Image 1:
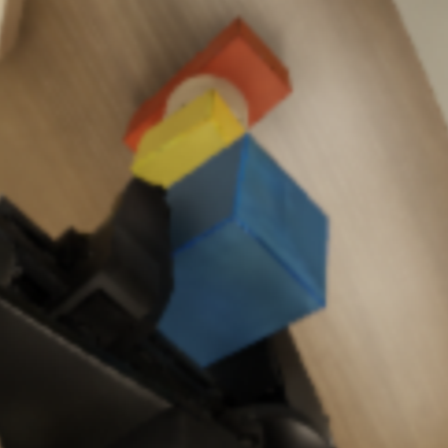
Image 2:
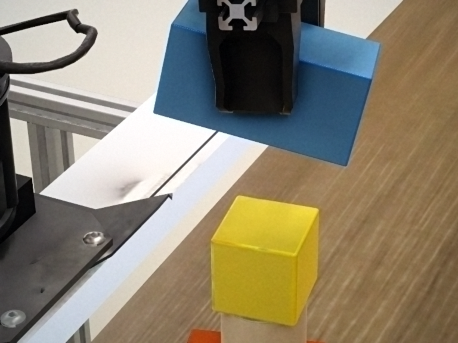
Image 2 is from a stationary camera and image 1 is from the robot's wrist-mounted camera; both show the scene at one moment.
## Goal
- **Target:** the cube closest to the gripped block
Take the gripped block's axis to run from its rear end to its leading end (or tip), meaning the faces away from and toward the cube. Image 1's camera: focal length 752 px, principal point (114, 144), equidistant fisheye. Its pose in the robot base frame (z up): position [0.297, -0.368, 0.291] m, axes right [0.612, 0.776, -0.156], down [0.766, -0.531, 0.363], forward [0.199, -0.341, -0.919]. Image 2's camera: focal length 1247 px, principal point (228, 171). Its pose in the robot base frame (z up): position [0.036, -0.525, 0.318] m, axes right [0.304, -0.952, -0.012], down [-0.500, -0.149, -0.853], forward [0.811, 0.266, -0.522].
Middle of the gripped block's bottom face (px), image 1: (193, 236)
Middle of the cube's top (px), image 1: (197, 181)
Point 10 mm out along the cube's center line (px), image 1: (195, 195)
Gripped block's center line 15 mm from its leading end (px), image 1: (183, 277)
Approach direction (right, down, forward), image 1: [0.16, -0.36, 0.92]
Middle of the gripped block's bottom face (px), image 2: (257, 120)
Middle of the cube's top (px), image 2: (266, 223)
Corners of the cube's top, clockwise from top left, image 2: (236, 193), (321, 207), (298, 256), (208, 240)
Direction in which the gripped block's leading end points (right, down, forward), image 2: [-0.20, 0.86, 0.48]
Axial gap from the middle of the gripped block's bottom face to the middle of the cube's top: 39.2 mm
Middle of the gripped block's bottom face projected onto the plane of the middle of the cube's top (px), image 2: (257, 224)
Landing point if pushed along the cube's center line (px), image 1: (201, 173)

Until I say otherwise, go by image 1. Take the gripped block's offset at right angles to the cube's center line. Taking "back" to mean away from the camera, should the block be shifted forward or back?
back

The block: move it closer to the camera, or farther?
Farther

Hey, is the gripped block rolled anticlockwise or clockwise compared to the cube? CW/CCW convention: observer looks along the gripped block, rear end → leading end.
Anticlockwise

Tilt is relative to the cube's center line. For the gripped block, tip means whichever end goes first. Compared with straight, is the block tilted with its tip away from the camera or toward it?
It's tilted with its tip toward the camera.

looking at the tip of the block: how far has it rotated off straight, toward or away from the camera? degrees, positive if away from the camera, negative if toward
-11.9°

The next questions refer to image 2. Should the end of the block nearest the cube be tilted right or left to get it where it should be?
right

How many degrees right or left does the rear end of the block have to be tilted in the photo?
12.3° left.
